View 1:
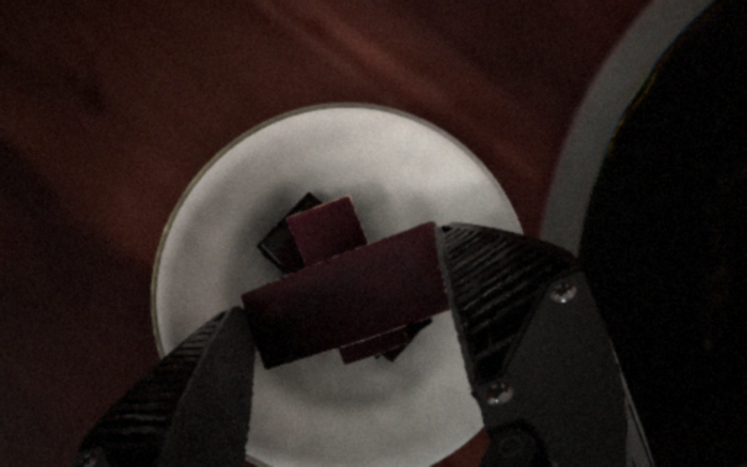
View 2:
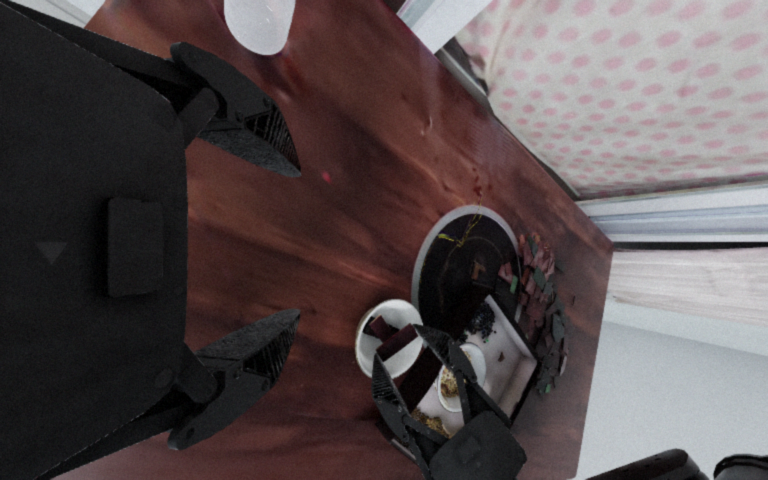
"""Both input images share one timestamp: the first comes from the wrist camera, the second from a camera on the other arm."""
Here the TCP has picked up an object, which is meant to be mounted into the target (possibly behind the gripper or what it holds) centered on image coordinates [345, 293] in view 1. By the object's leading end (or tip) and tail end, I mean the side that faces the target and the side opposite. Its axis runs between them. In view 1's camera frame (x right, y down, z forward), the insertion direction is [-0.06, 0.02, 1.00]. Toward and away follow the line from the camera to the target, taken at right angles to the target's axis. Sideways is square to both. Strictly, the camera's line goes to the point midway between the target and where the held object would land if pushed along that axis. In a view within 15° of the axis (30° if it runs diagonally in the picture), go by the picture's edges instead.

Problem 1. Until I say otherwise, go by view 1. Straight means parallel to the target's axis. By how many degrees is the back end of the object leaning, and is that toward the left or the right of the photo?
15°, toward the left.
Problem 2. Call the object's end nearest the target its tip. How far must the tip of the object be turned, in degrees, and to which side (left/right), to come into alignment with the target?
15 degrees, left
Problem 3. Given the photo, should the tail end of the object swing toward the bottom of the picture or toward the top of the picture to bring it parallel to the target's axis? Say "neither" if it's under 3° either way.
Up
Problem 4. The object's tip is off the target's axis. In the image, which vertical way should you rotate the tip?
Down
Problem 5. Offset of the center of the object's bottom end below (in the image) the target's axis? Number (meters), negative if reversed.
0.000
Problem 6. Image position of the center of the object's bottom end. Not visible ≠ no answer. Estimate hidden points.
(349, 297)
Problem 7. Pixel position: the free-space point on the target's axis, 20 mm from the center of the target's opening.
(347, 298)
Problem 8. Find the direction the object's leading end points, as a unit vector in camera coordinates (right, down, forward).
[0.19, -0.06, 0.98]
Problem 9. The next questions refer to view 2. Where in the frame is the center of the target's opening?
(392, 339)
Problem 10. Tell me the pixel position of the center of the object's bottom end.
(396, 342)
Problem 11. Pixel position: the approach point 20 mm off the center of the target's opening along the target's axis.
(400, 344)
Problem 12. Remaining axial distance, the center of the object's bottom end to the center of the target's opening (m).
0.011 m
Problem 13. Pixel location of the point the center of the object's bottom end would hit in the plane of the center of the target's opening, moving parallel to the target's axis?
(392, 339)
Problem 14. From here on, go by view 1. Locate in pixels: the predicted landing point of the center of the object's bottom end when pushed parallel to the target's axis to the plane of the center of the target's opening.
(348, 295)
